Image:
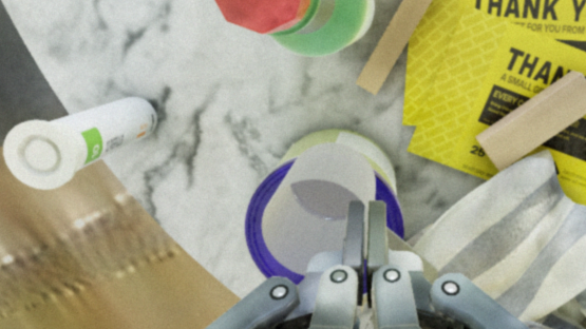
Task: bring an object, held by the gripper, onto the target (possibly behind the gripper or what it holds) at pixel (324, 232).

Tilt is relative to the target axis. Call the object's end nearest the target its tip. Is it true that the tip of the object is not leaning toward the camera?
No
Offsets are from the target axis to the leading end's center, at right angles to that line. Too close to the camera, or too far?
Too close.
